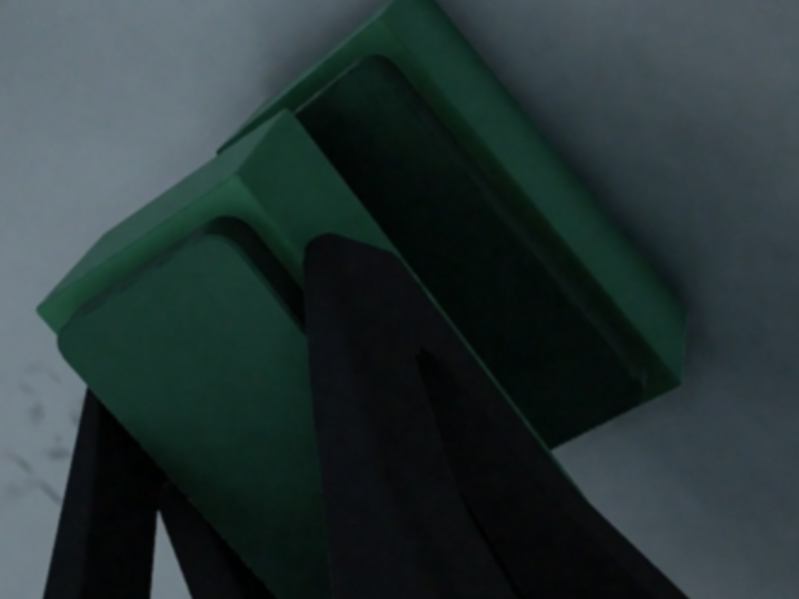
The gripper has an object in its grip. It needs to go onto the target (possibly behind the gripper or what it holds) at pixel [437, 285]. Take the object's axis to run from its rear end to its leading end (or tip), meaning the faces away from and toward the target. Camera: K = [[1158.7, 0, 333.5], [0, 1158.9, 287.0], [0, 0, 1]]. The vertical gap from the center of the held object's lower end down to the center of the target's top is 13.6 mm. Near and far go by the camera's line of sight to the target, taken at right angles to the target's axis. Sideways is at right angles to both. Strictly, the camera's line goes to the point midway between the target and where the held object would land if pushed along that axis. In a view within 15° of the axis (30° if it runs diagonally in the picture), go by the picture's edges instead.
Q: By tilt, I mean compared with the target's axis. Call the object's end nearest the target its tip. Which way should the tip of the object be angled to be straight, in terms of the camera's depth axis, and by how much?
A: Toward the camera, 2°

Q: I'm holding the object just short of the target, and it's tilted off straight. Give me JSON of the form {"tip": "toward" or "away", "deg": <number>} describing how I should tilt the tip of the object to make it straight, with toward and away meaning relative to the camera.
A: {"tip": "toward", "deg": 2}

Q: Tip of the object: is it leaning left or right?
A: Left.

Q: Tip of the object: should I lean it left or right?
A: Right.

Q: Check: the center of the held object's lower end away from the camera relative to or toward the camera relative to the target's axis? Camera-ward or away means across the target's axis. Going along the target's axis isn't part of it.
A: away

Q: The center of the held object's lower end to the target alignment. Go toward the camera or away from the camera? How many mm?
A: 9 mm toward

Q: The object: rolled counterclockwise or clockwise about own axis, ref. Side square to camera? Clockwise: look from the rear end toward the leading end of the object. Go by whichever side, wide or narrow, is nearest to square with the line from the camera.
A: clockwise

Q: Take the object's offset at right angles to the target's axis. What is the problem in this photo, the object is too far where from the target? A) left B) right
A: A

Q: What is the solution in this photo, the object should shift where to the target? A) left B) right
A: B
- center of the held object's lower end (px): (347, 369)
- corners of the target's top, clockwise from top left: (221, 171), (368, 52), (657, 400), (496, 481)
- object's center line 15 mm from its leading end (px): (318, 438)
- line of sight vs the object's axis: 36 deg
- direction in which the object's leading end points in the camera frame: [0.24, -0.48, 0.85]
